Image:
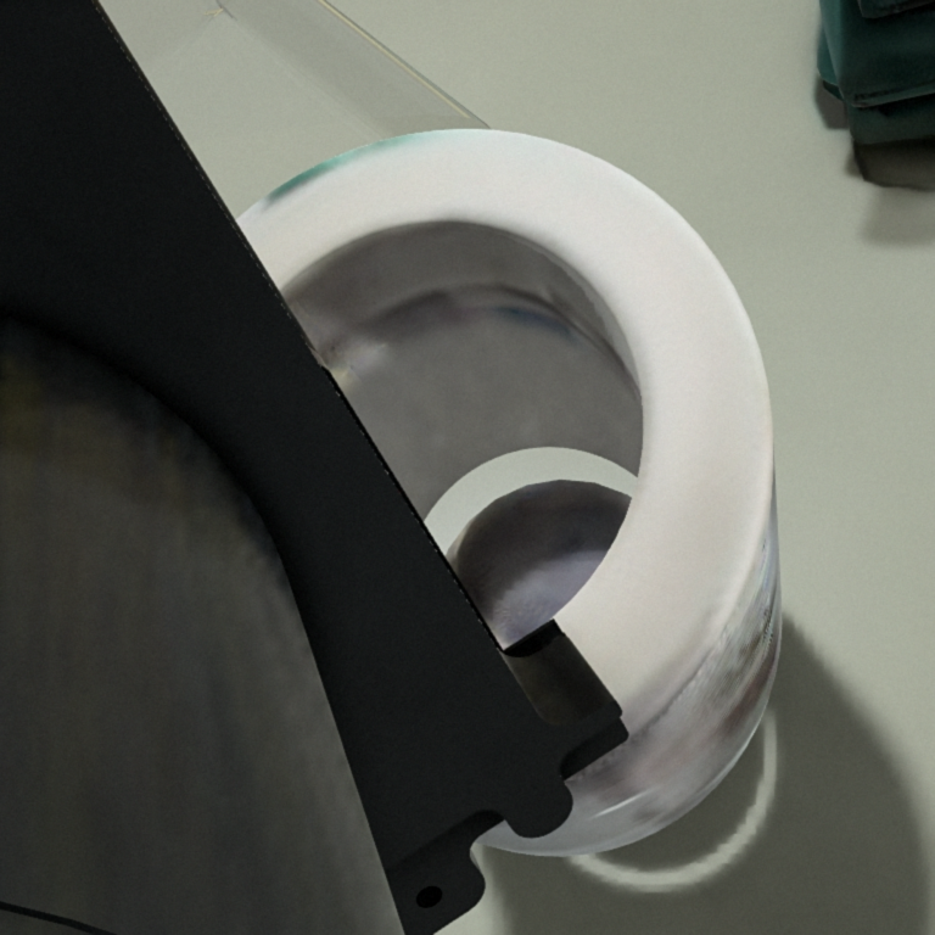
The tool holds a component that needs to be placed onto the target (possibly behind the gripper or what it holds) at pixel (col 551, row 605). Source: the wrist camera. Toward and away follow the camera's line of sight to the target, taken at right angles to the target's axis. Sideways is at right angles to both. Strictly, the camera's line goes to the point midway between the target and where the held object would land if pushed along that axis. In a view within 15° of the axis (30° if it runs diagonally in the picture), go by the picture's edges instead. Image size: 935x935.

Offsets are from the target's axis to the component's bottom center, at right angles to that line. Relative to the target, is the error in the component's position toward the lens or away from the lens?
Away from the lens
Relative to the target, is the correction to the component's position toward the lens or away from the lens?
Toward the lens
